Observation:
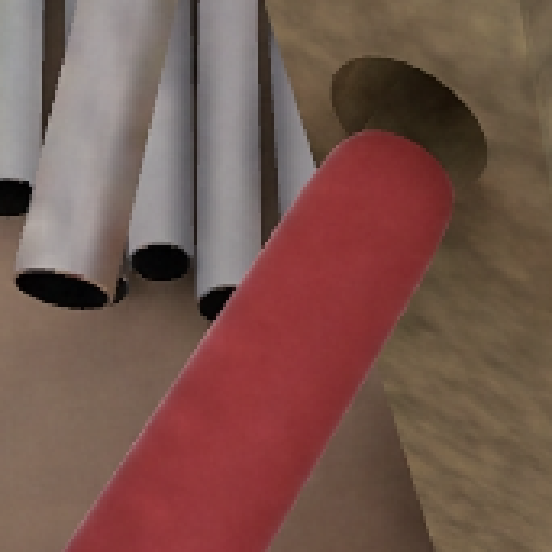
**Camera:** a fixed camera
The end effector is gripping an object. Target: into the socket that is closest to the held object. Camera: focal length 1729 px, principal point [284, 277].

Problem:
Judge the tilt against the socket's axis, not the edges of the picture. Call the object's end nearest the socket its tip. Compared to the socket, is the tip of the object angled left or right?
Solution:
Left.
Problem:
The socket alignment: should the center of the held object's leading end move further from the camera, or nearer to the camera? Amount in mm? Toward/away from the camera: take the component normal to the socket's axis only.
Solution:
nearer, 5.3 mm
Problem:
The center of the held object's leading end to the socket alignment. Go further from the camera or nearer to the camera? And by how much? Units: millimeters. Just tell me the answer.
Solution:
nearer, 5.3 mm
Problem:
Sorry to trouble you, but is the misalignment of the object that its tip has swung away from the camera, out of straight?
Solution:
Yes
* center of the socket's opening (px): [408, 124]
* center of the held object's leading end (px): [399, 173]
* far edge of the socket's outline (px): [379, 165]
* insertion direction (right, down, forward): [0.51, -0.71, 0.48]
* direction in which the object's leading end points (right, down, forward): [0.46, -0.73, 0.50]
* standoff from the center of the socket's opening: 1.2 mm
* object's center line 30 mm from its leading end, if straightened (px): [224, 422]
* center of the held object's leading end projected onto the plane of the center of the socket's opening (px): [405, 163]
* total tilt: 3°
